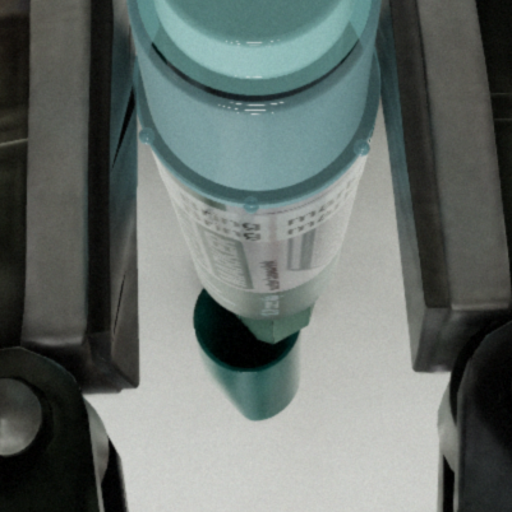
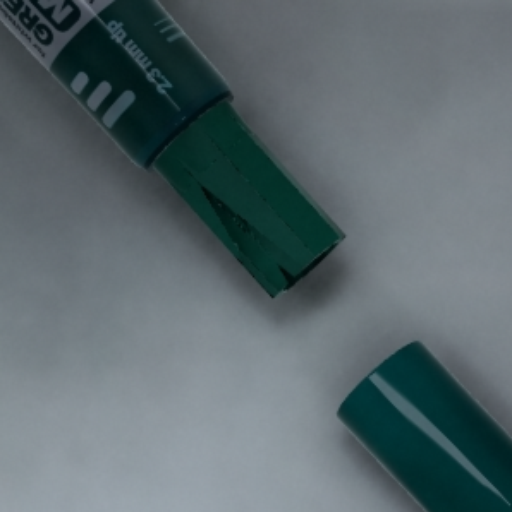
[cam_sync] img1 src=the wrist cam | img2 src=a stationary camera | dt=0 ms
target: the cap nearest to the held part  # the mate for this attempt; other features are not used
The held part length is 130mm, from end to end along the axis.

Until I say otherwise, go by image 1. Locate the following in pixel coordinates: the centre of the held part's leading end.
(267, 291)
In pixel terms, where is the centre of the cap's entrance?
(247, 317)
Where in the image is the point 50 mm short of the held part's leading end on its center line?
(264, 211)
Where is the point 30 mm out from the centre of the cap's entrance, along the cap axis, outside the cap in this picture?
(242, 250)
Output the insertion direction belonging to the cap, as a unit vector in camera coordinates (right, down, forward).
[0.04, 0.53, 0.85]
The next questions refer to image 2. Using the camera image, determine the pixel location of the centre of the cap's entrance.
(379, 378)
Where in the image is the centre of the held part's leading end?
(309, 267)
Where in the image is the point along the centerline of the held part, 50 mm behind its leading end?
(102, 35)
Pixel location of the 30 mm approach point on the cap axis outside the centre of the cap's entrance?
(252, 244)
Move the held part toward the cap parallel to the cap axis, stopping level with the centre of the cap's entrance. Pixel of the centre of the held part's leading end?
(396, 359)
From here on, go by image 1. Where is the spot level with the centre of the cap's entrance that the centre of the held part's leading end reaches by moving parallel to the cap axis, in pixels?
(270, 334)
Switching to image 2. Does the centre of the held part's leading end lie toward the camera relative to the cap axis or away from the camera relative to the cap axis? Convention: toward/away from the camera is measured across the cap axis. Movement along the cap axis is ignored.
Toward
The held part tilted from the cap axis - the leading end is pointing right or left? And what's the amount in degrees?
Left, 1°
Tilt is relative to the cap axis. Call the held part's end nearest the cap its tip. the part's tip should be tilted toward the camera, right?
yes
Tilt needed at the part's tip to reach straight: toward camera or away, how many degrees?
Toward, 9°
